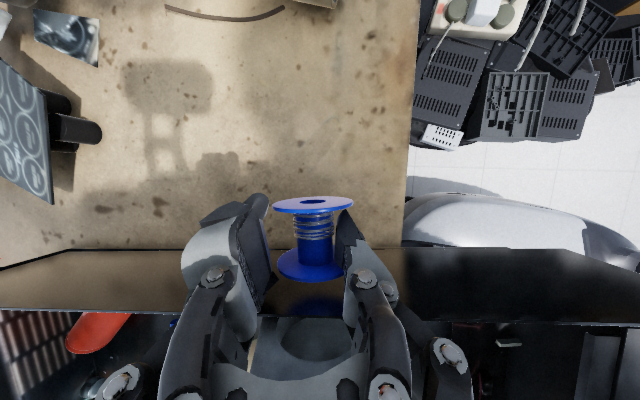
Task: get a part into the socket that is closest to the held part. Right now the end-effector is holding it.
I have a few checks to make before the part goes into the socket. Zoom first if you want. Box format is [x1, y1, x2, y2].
[170, 160, 410, 400]
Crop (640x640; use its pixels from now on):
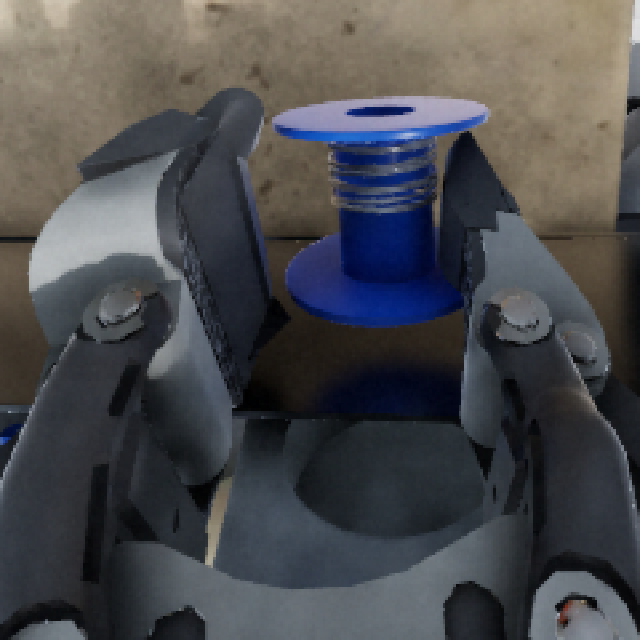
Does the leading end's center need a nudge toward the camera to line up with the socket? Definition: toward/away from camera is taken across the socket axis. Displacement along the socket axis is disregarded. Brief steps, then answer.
Leading end at (389, 269), socket at (397, 429)
Gap along the axis ≈ 34.1 mm
Pushed straight in, it lands at (395, 401)
Its miss has a component of 28.3 px away from the camera
Scale that way ≈ 3.1 px/mm
Offset = 28.3 / 3.1 = 9.1 mm
Answer: yes
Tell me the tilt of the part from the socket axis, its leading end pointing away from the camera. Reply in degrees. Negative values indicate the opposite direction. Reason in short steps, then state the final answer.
If it were straight, the part would be seen about 65° from end-on
It's seen about 64° from end-on
Its rear end leans 65 - 64 = 1° toward the camera, so its leading end points away from the camera
Answer: 1
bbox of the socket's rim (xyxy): [283, 359, 509, 537]
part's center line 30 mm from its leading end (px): (382, 145)
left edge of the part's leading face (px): (287, 275)
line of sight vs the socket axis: 50 degrees
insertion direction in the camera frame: [0.04, 0.99, 0.13]
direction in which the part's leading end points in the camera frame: [0.05, 0.99, 0.15]
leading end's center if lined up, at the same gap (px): (389, 287)
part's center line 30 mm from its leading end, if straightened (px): (382, 144)
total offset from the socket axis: 9.1 mm
